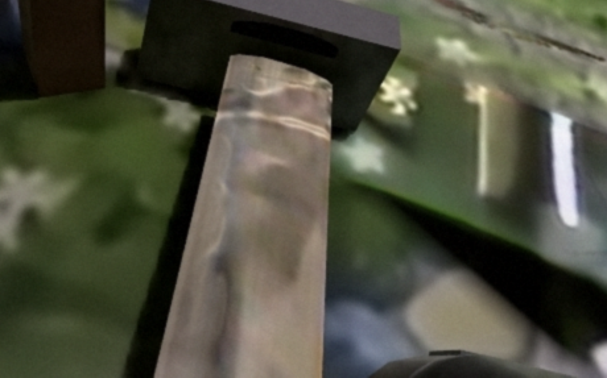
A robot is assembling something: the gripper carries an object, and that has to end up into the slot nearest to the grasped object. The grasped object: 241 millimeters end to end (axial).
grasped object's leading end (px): (281, 71)
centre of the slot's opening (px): (285, 36)
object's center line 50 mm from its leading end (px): (272, 140)
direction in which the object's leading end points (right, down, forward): [0.13, -0.58, 0.81]
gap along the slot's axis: 8 mm
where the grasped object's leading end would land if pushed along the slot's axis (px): (282, 58)
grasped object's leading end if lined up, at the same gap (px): (284, 49)
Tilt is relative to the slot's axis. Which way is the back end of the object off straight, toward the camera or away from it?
Toward the camera, by 11°.
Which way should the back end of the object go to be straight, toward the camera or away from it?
Away from the camera, by 11°.
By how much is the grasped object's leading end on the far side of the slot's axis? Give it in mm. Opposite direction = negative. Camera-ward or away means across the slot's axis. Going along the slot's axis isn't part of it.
13
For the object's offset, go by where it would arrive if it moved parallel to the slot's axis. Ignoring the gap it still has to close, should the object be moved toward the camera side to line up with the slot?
Yes
